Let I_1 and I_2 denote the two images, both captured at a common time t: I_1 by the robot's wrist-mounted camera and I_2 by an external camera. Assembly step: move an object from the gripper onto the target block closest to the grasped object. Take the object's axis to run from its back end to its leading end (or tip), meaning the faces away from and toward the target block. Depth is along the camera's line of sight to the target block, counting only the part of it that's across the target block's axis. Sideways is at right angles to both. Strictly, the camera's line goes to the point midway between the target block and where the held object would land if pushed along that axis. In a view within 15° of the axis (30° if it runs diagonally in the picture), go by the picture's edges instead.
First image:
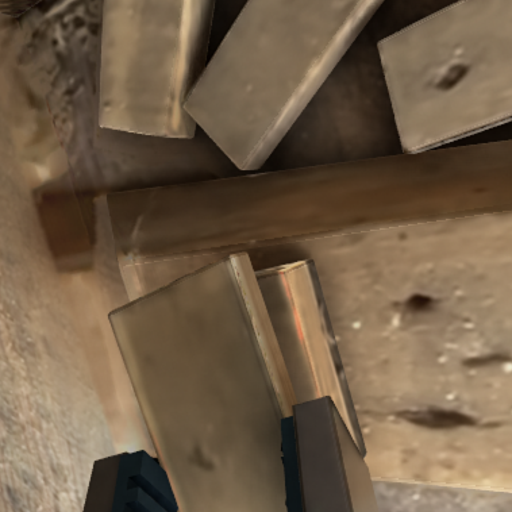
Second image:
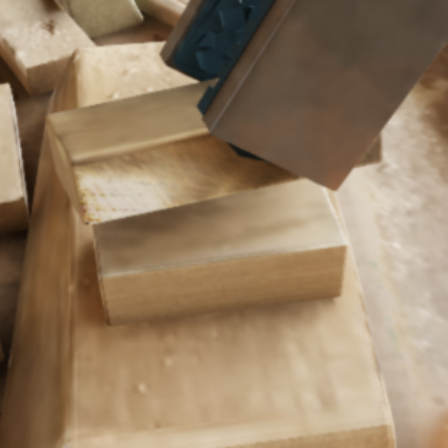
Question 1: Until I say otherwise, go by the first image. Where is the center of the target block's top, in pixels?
(260, 387)

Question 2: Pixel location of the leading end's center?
(236, 411)

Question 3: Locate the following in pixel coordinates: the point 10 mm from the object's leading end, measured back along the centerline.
(222, 431)

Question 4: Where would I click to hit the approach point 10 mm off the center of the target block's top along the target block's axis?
(235, 408)

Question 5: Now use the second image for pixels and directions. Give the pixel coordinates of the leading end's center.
(208, 169)

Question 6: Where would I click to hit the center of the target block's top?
(208, 212)

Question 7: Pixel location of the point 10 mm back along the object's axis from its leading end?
(202, 118)

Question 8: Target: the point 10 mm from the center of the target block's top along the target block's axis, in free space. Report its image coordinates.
(207, 173)

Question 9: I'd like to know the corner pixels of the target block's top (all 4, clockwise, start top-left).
(83, 185), (310, 150), (353, 244), (97, 280)

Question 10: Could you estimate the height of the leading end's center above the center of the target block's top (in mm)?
10.6 mm

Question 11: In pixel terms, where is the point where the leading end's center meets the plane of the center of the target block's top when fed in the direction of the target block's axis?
(210, 210)

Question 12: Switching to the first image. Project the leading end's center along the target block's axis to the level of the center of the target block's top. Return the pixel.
(263, 389)

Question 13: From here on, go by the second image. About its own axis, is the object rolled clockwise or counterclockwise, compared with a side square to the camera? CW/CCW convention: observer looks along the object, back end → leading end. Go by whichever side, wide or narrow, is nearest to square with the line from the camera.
Counterclockwise

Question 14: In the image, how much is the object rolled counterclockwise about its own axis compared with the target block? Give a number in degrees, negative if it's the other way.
4

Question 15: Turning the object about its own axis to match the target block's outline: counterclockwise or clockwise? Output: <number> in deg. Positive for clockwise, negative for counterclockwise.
4

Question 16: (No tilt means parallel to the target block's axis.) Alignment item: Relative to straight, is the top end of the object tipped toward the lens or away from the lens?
The top end is tipped 16° away from the lens.

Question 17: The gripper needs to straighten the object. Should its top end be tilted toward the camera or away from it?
toward
